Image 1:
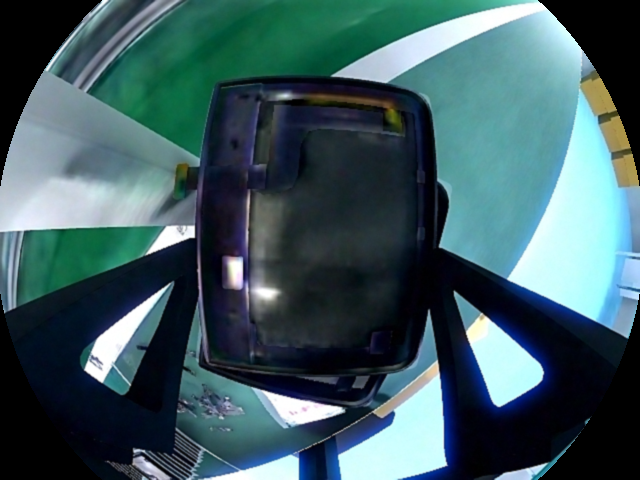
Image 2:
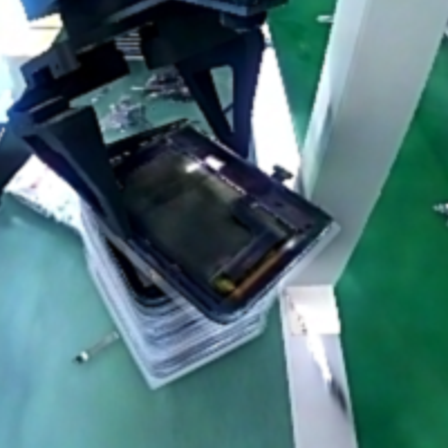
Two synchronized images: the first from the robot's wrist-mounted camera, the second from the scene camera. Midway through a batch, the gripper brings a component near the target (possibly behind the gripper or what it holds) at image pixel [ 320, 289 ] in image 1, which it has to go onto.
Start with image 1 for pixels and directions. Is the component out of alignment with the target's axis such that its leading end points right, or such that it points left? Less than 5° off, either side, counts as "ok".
ok

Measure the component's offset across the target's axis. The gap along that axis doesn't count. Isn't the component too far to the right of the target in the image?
No

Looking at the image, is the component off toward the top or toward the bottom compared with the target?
It's off toward the top of the image.

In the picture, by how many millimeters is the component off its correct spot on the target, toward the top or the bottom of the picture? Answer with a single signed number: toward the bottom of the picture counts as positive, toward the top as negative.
-25.2 mm

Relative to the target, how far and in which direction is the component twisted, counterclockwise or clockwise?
It's twisted 15° counterclockwise.

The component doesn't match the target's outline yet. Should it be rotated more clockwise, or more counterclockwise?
It should be rotated more clockwise.
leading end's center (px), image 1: (316, 225)
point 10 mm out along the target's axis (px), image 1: (322, 296)
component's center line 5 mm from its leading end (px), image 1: (317, 225)
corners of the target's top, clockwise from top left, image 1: (262, 118), (454, 187), (367, 410), (197, 366)
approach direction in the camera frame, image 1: [-0.04, -0.05, 1.00]
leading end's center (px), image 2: (200, 211)
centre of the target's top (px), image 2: (167, 194)
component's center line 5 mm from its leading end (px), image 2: (201, 205)
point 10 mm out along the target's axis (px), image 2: (167, 182)
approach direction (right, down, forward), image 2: [-0.06, 0.71, 0.70]
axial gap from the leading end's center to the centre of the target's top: 3.5 mm
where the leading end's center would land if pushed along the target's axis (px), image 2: (200, 215)
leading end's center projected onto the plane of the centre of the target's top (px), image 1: (316, 226)

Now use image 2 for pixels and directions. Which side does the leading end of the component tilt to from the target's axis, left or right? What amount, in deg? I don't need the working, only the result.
0°

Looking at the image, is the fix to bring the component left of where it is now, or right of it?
The fix is to bring it left.
